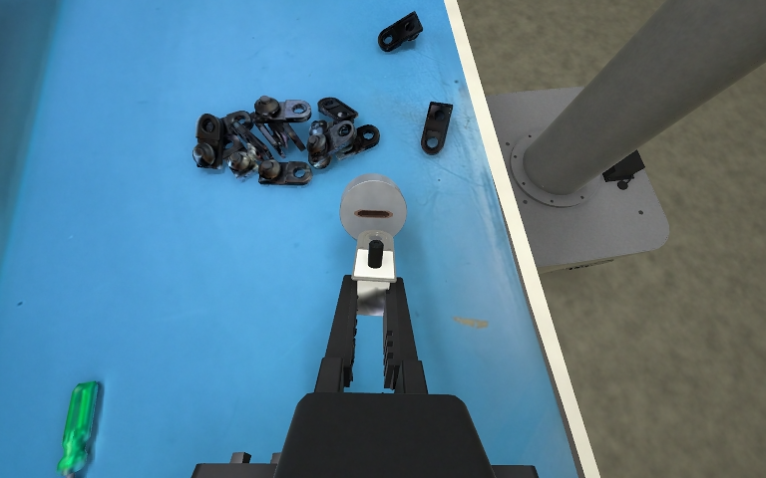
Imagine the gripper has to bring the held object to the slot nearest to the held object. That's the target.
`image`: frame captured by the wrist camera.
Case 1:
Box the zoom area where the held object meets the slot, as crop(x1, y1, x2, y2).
crop(320, 180, 430, 290)
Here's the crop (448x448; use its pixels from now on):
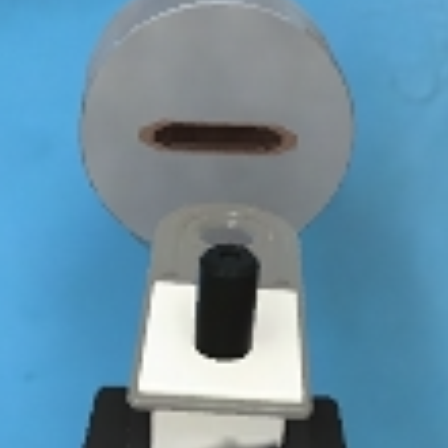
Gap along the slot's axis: 23.1 mm
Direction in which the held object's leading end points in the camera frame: [0.00, -0.49, 0.87]
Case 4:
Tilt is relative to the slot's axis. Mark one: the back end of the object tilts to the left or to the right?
left
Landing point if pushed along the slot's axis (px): (217, 136)
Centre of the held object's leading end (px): (228, 206)
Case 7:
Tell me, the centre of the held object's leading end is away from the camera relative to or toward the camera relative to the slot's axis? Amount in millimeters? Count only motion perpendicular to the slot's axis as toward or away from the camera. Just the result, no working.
Toward, 0.3 mm
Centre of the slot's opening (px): (218, 138)
